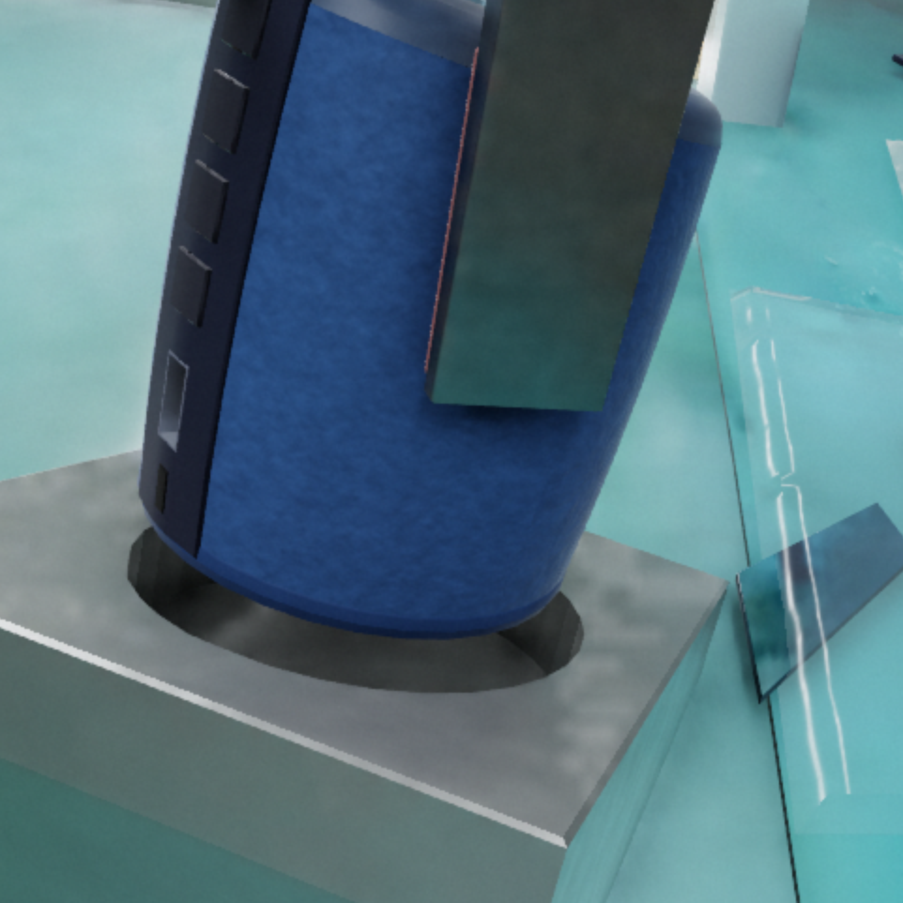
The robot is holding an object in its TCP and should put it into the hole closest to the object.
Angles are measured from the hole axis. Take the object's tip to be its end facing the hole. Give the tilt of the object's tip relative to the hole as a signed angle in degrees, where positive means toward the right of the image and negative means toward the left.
-3°
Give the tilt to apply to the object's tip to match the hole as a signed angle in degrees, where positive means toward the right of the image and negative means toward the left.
+3°
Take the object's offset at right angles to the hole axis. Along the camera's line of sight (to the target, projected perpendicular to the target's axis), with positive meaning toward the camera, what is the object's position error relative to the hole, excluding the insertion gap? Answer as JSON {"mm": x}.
{"mm": -10.8}
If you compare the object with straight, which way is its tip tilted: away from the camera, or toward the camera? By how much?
Away from the camera, 8 degrees
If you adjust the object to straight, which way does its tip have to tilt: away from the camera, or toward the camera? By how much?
Toward the camera, 8 degrees
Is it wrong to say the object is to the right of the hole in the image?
Yes
